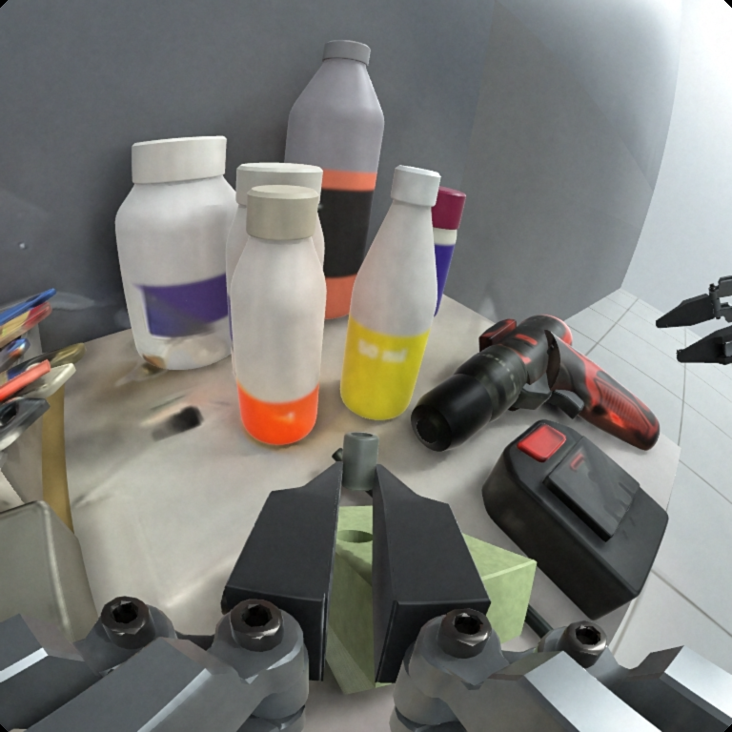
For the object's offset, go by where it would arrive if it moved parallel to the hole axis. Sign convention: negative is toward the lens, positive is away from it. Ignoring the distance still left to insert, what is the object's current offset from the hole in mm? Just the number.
-5.0
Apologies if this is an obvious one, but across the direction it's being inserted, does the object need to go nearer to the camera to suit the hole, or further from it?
further
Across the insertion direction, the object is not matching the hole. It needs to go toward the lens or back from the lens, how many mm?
Back from the lens, 5.0 mm.
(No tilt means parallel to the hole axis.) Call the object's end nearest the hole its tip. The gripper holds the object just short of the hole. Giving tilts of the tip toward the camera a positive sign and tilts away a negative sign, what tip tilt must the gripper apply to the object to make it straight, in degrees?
+9°
